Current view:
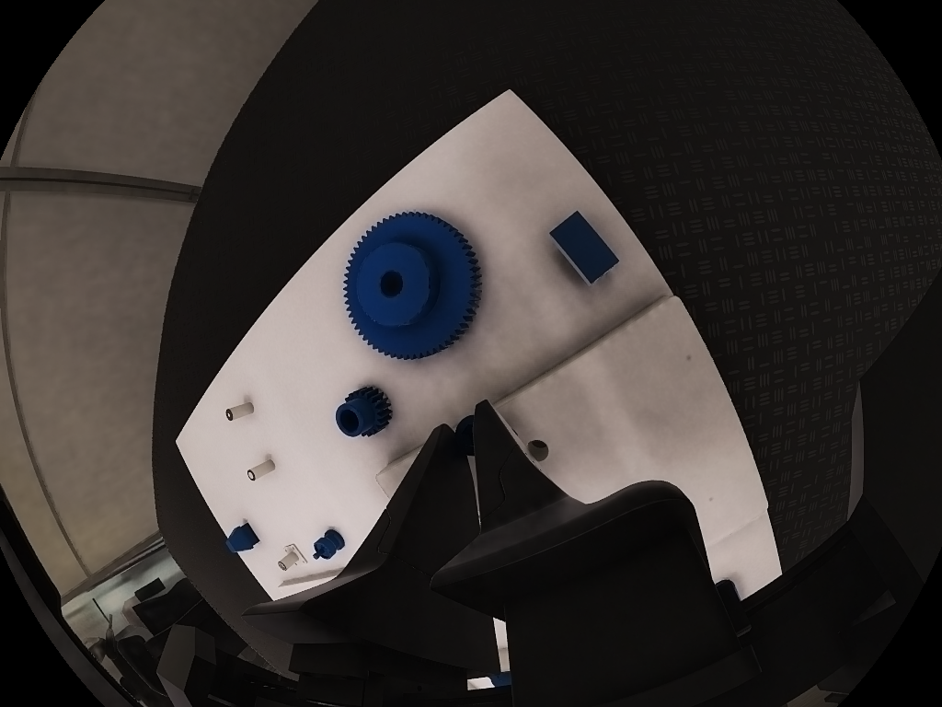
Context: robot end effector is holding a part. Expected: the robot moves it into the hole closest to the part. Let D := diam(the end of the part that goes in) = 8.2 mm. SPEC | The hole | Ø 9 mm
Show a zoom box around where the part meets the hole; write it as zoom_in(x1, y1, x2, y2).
zoom_in(440, 360, 580, 500)
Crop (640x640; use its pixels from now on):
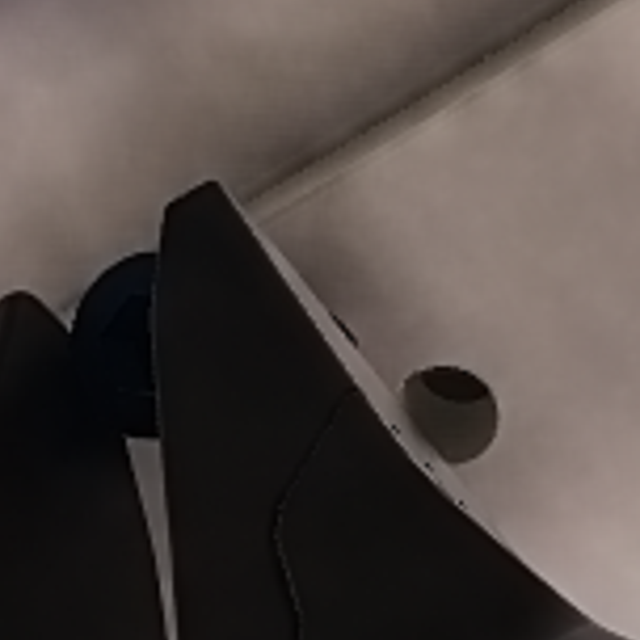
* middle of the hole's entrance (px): (444, 416)
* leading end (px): (313, 361)
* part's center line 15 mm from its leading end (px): (233, 353)
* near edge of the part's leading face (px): (336, 317)
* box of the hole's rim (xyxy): [391, 368, 497, 464]
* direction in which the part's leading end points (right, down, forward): [0.49, 0.25, 0.84]
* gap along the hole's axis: 3.5 mm
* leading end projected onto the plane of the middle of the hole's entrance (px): (321, 346)

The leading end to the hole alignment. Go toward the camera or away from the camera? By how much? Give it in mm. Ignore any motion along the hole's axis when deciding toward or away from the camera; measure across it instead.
1.9 mm away

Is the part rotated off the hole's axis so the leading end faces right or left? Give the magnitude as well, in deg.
19.8° right

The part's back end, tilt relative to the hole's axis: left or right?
left

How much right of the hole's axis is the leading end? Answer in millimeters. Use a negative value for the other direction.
-11.9

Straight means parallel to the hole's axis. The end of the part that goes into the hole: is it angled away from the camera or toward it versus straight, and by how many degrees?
Away from the camera, 17.1°
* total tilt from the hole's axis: 25.9°
